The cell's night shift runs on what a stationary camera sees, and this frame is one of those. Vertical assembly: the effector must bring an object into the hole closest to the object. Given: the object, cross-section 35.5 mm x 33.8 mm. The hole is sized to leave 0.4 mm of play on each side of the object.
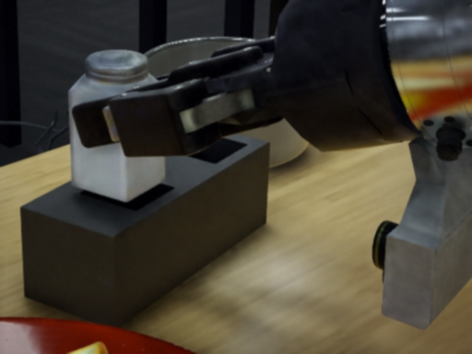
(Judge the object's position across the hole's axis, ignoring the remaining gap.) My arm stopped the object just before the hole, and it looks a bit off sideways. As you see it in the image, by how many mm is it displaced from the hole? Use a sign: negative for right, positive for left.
+4.5 mm
